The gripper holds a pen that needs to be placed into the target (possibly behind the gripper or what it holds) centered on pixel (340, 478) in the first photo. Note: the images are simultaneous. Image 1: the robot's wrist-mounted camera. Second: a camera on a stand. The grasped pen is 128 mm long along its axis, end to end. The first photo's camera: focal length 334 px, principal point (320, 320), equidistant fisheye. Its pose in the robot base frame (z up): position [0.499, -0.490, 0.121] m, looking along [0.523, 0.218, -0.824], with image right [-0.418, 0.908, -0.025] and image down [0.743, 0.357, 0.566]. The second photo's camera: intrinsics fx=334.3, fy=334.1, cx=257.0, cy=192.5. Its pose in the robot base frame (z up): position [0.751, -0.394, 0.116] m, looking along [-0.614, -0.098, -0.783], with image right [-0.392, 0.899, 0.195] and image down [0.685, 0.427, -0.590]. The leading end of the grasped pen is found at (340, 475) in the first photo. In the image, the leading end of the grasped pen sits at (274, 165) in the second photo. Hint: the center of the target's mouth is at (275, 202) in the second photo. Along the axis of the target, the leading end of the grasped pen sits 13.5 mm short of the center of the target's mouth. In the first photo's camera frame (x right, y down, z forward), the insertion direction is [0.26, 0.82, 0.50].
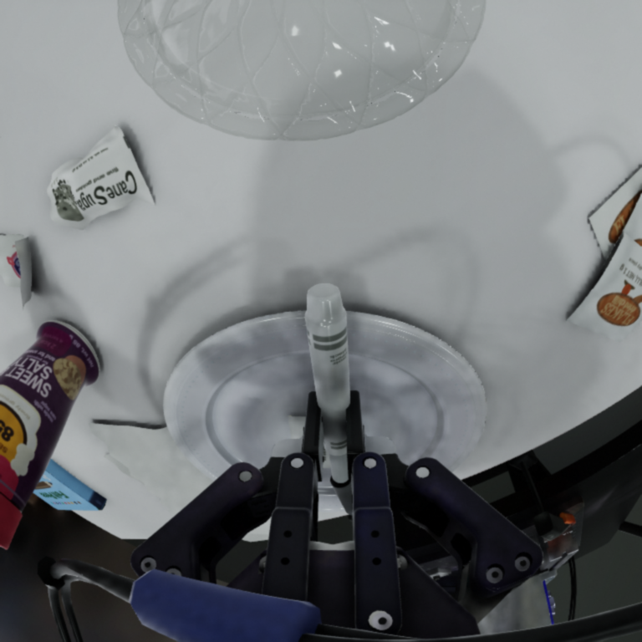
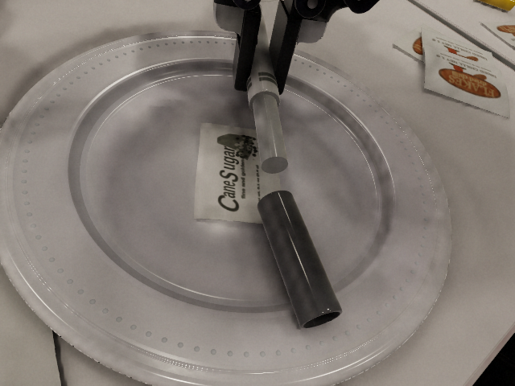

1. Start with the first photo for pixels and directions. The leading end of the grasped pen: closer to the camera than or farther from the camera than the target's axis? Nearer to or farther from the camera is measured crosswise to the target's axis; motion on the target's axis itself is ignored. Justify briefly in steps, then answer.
The first photo: leading end at (340, 475), target at (340, 478)
The second photo: leading end at (274, 165), target at (275, 202)
Let g be the gap along the axis, d the offset away from the first photo's camera, and s the offset to the right in the first photo
s ≈ 0.8 mm
In the first photo it looks 1.9 mm out along the axis: 0.55 g + 0.84 d = 1.9
In the second photo it looks 13.6 mm out along the axis: 0.85 g - 0.37 d - 0.38 s = 13.6
Solving: g = 13.5 mm, d = -6.6 mm
=> closer
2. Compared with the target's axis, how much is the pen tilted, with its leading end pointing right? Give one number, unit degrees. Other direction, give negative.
-8
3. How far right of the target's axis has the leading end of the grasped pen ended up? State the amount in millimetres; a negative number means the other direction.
0.8
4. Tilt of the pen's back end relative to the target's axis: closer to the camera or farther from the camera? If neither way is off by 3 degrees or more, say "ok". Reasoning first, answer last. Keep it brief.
If it were straight, the pen would be seen about 34° from end-on
It's seen about 27° from end-on
Its back end leans 34 - 27 = 7° closer to the camera, so its leading end points farther from the camera
=> closer
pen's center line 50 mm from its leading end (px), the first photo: (336, 429)
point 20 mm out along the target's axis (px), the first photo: (333, 462)
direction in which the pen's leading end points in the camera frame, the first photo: [0.09, 0.80, 0.59]
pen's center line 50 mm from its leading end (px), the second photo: (261, 83)
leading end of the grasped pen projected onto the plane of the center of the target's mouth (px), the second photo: (286, 191)
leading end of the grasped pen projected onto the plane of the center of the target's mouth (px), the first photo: (345, 485)
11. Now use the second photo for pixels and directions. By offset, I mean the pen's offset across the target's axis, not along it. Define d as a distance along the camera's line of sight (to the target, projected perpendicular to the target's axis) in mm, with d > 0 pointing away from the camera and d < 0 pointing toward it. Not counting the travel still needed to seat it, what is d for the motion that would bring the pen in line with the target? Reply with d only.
3.9
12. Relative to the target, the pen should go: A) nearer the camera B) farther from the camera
B
